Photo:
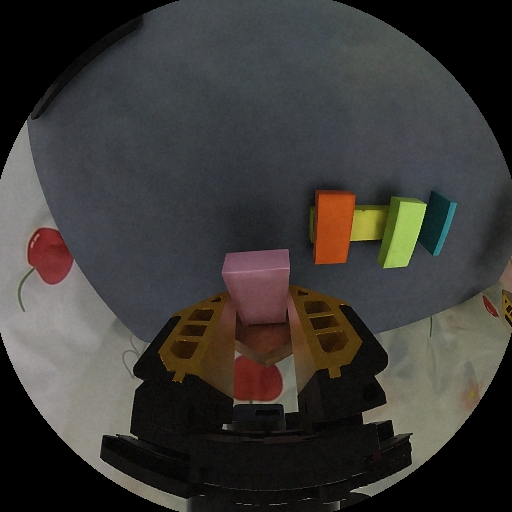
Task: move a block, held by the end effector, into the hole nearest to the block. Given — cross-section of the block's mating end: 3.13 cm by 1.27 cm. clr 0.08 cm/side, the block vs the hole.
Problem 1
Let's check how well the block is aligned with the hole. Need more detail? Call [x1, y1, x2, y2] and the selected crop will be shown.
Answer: [190, 210, 340, 360]
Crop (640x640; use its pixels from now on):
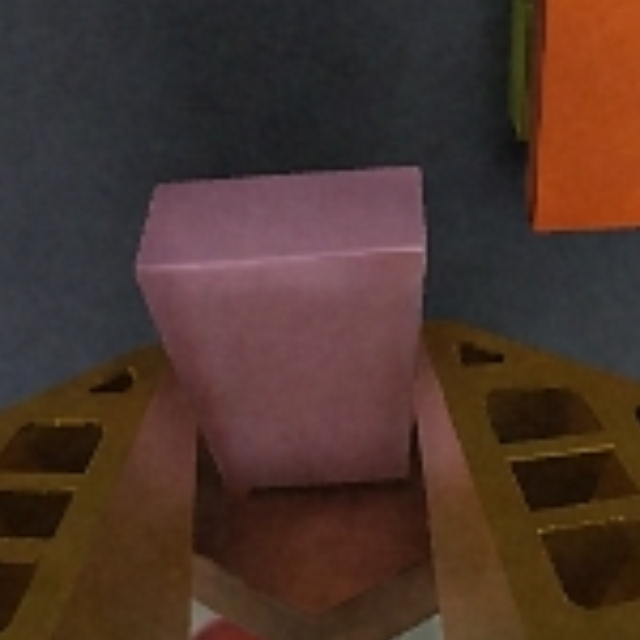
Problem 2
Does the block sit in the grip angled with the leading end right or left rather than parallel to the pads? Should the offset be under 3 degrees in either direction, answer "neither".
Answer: neither
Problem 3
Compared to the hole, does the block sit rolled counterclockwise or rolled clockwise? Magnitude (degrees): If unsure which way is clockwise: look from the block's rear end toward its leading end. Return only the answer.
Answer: counterclockwise, 2 degrees
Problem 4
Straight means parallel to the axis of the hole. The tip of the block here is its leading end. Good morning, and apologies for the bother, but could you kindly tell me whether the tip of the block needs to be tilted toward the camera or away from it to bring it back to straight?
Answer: Toward
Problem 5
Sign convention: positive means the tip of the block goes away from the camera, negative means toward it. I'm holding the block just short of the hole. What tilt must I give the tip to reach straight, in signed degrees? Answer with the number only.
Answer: -11
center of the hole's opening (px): (320, 461)
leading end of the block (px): (318, 454)
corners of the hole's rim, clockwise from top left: (231, 431), (412, 424), (416, 491), (223, 496)
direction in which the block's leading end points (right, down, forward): [0.10, 0.68, 0.73]
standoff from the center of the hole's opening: 1.7 mm
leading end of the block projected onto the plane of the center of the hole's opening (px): (319, 460)
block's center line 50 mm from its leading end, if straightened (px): (283, 227)
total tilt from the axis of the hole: 11 degrees
